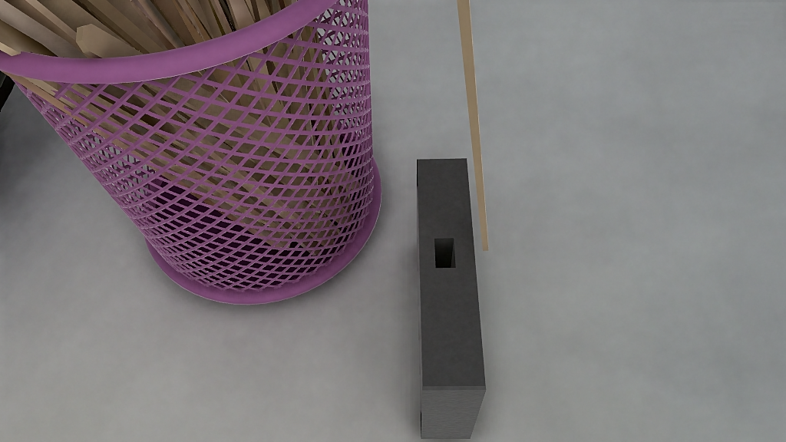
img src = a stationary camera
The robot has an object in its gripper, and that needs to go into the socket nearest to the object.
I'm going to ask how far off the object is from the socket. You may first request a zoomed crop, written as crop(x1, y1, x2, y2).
crop(400, 150, 550, 300)
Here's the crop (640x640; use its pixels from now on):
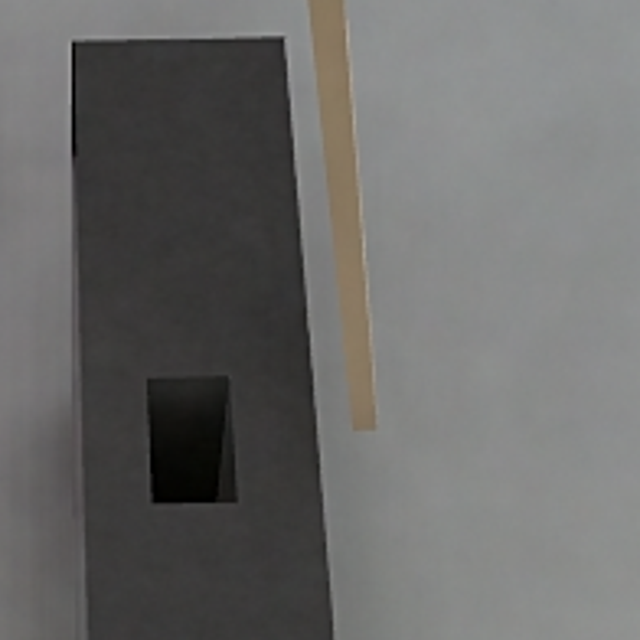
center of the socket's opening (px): (191, 439)
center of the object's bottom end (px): (363, 399)
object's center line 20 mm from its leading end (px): (350, 248)
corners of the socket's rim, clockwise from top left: (146, 377), (229, 376), (237, 503), (151, 504)
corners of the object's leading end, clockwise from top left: (349, 360), (373, 359), (377, 439), (353, 440)
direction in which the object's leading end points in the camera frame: [0.17, 0.39, 0.90]
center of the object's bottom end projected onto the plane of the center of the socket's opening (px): (360, 416)

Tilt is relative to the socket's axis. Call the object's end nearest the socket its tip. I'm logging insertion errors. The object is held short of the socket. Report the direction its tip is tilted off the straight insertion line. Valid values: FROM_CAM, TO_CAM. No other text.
FROM_CAM

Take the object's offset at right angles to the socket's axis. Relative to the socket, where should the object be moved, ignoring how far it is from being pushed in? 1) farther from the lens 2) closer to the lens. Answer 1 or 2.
2

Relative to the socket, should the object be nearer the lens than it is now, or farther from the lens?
Nearer

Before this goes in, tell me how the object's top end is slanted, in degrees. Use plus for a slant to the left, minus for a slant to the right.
+6.3°

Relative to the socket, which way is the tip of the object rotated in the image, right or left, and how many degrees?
Right, 6.3 degrees
